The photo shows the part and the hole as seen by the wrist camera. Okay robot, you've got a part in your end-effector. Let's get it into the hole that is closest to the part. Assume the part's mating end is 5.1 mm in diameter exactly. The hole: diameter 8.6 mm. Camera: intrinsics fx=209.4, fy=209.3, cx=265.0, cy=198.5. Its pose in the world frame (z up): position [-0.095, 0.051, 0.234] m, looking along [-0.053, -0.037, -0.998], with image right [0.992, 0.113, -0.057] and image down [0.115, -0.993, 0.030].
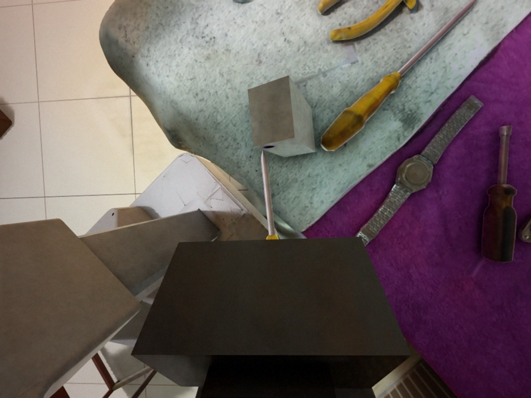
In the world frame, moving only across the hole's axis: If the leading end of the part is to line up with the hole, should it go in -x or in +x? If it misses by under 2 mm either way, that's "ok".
+x

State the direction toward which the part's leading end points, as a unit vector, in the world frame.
[-0.22, 0.97, -0.10]

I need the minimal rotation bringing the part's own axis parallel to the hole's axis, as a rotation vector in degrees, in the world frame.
[6, 1, 0]

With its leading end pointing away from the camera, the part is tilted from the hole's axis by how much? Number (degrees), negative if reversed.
6

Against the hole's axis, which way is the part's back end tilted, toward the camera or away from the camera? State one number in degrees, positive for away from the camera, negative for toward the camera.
-6

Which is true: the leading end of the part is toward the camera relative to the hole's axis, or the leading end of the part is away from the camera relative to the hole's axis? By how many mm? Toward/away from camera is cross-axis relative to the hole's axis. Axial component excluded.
Unclear from this view: somewhere between 11.0 mm toward and 5.0 mm away. A closer look or another angle would help.

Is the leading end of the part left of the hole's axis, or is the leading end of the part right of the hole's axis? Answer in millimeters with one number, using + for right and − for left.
-5.2

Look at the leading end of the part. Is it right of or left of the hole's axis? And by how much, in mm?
5.2 mm left

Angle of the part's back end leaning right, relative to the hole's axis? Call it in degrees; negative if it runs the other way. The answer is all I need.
0

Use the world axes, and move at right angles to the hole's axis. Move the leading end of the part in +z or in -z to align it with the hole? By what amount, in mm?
Can't tell exactly from this view: probably between 2.0 mm -z and 14.0 mm +z. A closer look or another angle would help.

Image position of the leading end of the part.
[262, 150]

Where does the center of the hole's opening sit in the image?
[268, 147]

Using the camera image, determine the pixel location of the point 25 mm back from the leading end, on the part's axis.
[265, 179]

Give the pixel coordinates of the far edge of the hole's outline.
[268, 148]

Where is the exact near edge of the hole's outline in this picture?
[268, 145]

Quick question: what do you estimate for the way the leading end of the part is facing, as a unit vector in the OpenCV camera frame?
[-0.10, -0.99, 0.08]

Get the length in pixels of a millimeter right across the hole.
1.2

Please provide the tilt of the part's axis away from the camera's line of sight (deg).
72

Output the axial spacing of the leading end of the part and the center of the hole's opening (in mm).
1.8

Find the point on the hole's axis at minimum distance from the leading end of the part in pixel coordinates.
[269, 149]

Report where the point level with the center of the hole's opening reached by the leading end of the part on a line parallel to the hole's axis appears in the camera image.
[262, 148]
